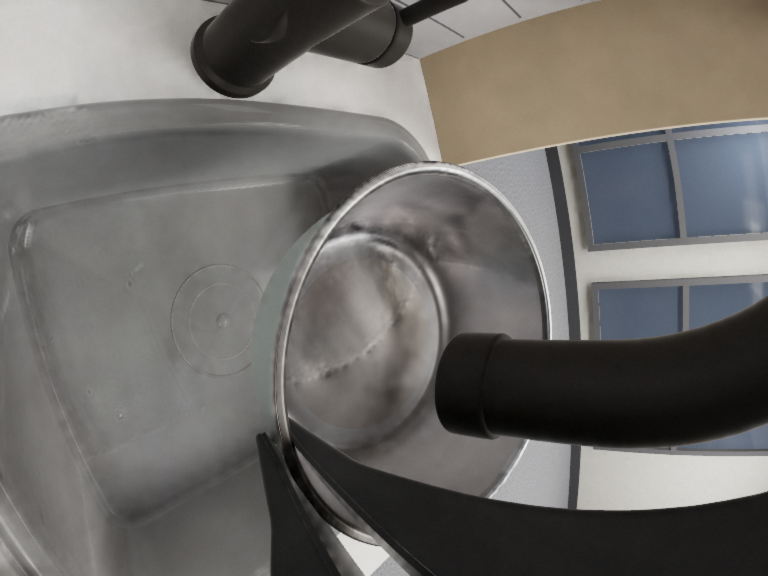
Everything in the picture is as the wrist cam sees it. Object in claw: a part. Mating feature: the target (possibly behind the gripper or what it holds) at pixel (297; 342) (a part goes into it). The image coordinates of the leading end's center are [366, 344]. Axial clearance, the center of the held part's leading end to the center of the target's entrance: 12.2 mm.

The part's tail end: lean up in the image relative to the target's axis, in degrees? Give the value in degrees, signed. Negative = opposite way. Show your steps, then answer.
Leading end at [366, 344]
30 mm back along its center line: [420, 354]
If it were straight, that would be at [431, 349]
The difference has a component of 6.1 px down in the image
At about 2.98 px/mm, that's 6.1 / 2.98 = 2.0 mm
Its tail end leans asin(2.0 / 30) = 4° that way, so its leading end points up in the image
Answer: -4

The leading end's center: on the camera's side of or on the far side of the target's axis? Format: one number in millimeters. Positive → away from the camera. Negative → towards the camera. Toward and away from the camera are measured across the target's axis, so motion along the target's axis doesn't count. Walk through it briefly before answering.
Leading end at [366, 344], target at [297, 342]
Gap along the axis ≈ 12.2 mm
Pushed straight in, it lands at [344, 343]
Its miss has a component of 47.0 px away from the camera
Scale that way ≈ 1.94 px/mm
Offset = 47.0 / 1.94 = 24.2 mm
Answer: 24.2

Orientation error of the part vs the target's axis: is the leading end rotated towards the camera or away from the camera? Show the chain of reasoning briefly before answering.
Leading end at [366, 344]
30 mm back along its center line: [420, 354]
If it were straight, that would be at [431, 349]
The difference has a component of 8.8 px towards the camera
At about 1.65 px/mm, that's 8.8 / 1.65 = 5.3 mm
Its tail end leans asin(5.3 / 30) = 10° that way, so its leading end points away from the camera
Answer: away
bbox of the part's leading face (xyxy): [259, 232, 442, 451]
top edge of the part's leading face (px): [380, 234]
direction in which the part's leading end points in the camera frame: [-0.63, 0.00, 0.77]
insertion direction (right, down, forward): [-0.77, 0.04, 0.64]
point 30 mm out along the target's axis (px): [355, 347]
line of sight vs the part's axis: 37 degrees
